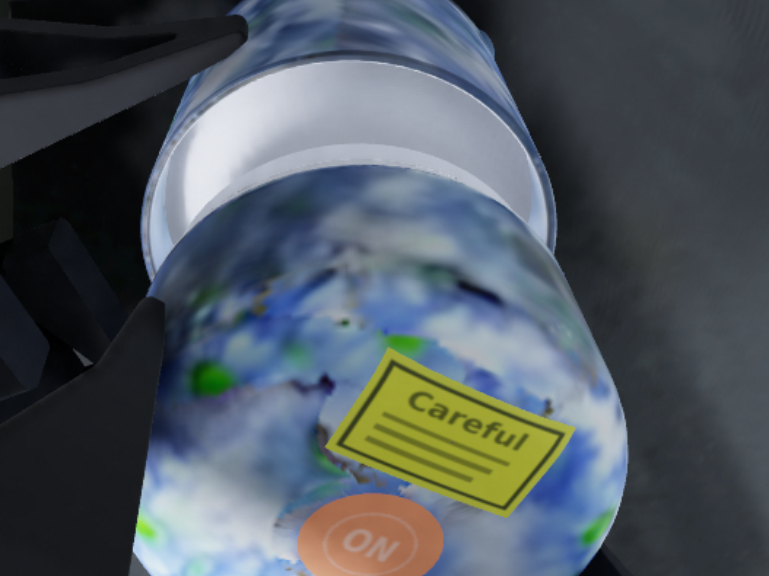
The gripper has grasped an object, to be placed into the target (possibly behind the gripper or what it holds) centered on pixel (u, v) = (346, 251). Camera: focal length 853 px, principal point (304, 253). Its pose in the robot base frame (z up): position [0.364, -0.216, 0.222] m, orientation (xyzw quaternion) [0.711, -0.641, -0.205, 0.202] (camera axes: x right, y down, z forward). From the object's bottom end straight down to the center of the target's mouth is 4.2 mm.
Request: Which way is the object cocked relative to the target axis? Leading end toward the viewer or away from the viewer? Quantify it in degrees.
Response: away, 1.4°
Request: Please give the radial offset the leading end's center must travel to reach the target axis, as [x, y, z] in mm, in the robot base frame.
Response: [13.4, 3.0, 0.0]
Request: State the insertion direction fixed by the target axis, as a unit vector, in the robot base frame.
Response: [0.00, 0.00, -1.00]
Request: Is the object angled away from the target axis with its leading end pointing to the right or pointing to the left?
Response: left
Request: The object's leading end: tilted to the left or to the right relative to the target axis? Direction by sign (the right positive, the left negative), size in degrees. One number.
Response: -1.8
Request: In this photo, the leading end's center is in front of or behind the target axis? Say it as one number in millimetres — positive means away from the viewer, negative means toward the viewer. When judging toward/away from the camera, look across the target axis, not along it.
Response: 13.7
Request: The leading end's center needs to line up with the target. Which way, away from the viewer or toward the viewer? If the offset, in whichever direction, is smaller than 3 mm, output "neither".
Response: toward
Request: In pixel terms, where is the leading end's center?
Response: (352, 314)
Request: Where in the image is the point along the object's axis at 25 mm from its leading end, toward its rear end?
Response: (358, 390)
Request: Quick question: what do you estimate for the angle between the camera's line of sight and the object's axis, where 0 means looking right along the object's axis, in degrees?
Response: 36.1°
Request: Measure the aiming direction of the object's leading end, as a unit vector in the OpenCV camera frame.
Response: [0.00, -0.53, 0.85]
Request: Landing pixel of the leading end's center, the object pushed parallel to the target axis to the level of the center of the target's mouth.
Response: (352, 302)
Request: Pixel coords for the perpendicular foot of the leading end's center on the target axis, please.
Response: (346, 262)
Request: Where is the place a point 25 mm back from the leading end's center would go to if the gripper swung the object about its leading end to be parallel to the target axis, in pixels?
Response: (354, 393)
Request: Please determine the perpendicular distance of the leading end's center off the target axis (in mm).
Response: 13.8 mm
